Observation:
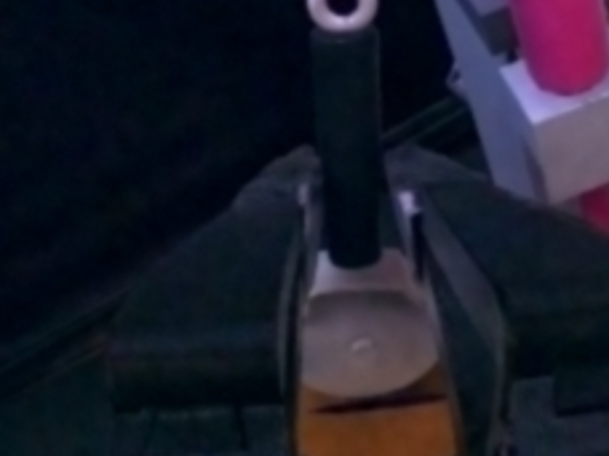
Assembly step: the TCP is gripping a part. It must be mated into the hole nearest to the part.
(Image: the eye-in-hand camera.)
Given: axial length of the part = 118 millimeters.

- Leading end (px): [365, 395]
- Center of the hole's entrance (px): [381, 404]
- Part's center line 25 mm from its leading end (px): [363, 334]
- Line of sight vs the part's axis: 38°
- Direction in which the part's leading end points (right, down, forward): [0.05, 0.86, 0.51]
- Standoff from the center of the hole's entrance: 0.0061 m
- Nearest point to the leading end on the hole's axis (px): [381, 390]
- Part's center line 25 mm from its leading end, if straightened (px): [362, 332]
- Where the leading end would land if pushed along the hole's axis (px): [366, 409]
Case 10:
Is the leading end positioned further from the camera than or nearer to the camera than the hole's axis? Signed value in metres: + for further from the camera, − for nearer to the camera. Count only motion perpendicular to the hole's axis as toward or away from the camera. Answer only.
-0.0015
